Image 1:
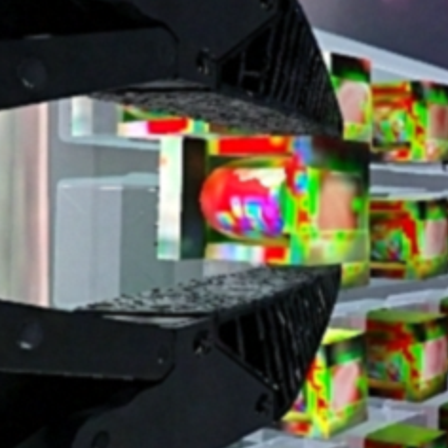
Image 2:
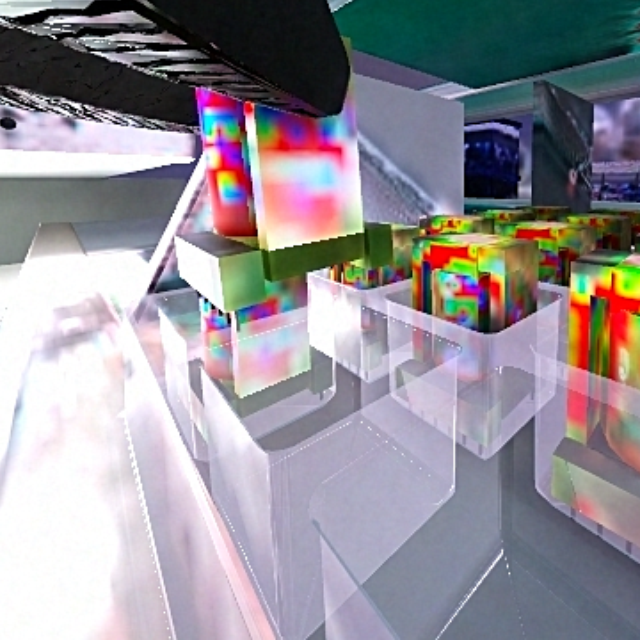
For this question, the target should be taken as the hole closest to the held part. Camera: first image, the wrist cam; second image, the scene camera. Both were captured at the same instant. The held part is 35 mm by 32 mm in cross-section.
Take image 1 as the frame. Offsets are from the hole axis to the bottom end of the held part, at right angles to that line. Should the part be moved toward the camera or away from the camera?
away from the camera
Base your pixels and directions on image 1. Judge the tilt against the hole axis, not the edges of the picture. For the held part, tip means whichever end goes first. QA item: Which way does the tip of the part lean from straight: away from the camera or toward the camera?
The tip leans 3° away from the camera.
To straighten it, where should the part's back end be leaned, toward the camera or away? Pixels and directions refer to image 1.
It should be leaned away from the camera.
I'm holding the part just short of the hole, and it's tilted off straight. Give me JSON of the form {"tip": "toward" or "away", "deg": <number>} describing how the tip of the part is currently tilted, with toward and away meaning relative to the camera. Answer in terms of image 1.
{"tip": "away", "deg": 3}
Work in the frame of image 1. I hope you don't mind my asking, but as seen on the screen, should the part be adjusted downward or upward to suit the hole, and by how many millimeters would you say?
Downward, 13 mm
